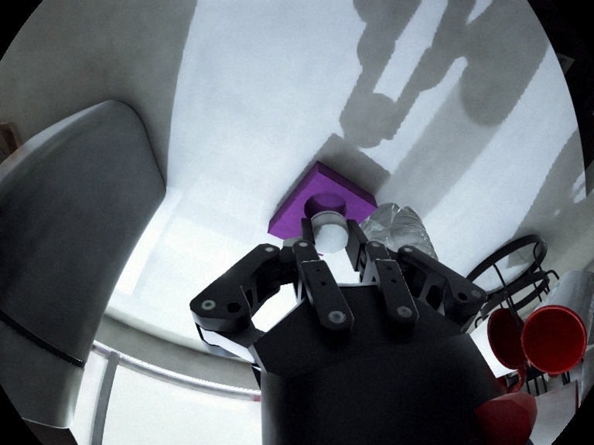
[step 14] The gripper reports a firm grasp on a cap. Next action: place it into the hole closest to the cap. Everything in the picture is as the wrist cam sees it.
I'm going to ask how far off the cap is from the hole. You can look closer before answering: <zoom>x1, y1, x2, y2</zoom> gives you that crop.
<zoom>280, 150, 380, 250</zoom>
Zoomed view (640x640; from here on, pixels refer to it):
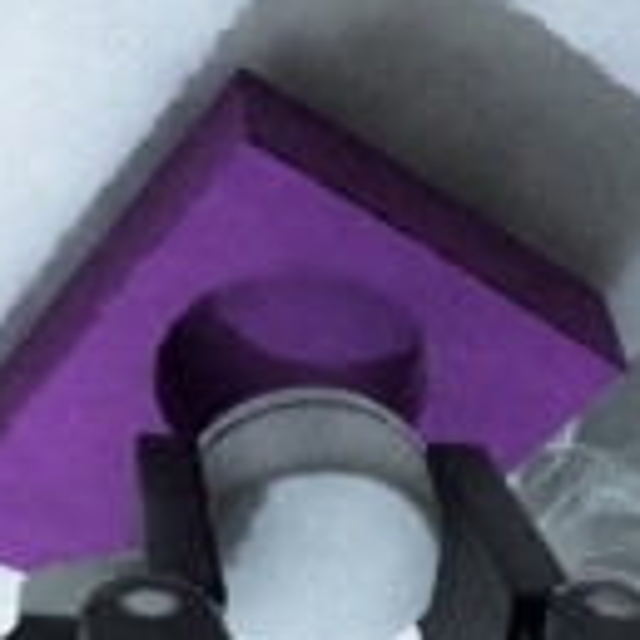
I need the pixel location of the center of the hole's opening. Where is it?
(294, 379)
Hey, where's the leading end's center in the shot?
(303, 497)
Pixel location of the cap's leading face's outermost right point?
(430, 482)
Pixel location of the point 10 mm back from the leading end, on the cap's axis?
(312, 547)
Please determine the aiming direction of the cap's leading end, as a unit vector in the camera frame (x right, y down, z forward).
[0.00, -0.54, 0.84]
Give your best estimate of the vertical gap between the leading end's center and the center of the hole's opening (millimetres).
22
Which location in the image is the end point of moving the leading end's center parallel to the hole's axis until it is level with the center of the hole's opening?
(293, 376)
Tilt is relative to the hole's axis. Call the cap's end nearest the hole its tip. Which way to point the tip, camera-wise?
Toward the camera.
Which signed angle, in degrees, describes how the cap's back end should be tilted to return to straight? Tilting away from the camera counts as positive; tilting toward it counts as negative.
+11.2°
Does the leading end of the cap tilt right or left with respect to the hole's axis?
Left
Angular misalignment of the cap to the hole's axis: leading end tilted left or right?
Left
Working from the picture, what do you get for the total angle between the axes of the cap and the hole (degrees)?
11.7
